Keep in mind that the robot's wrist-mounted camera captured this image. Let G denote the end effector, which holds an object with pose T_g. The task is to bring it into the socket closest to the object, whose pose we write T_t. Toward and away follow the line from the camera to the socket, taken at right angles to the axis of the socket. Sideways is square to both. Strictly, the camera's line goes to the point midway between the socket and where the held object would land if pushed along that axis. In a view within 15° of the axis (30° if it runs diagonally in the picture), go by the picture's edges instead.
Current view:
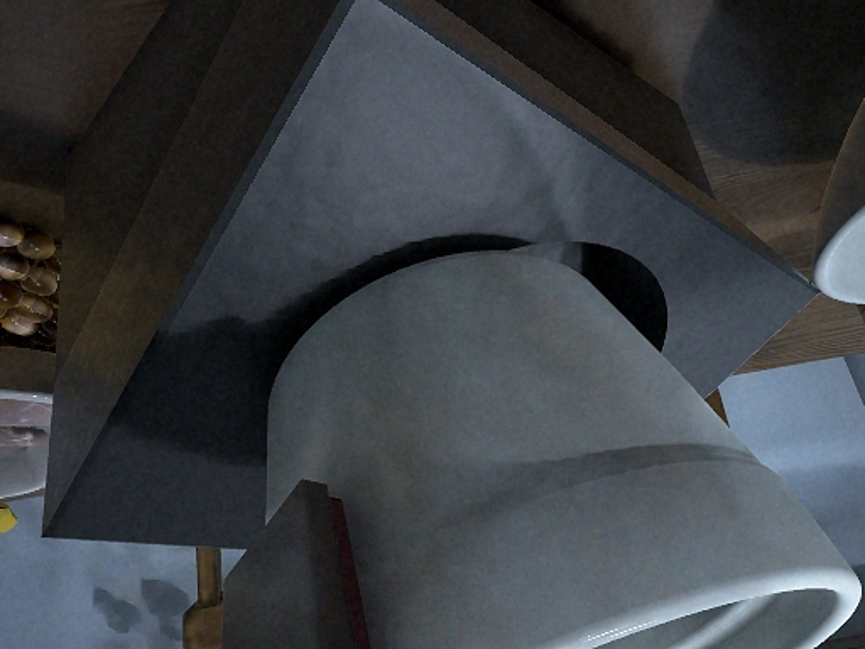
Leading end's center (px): [442, 378]
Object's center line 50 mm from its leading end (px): [538, 618]
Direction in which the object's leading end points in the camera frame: [-0.29, -0.70, 0.65]
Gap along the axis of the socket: 3.0 mm
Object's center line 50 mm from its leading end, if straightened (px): [550, 606]
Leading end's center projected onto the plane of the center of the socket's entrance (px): [437, 368]
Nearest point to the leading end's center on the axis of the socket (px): [513, 399]

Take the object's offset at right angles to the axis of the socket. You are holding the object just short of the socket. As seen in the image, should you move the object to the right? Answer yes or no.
Yes

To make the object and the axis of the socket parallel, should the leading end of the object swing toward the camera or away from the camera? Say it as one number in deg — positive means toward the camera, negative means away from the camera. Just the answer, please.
-3

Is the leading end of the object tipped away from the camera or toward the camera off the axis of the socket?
Toward

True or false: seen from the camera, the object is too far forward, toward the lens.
True

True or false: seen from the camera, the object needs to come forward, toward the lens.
False

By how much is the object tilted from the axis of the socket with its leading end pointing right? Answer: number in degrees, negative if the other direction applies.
+3

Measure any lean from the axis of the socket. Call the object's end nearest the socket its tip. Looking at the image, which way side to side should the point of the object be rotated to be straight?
Left
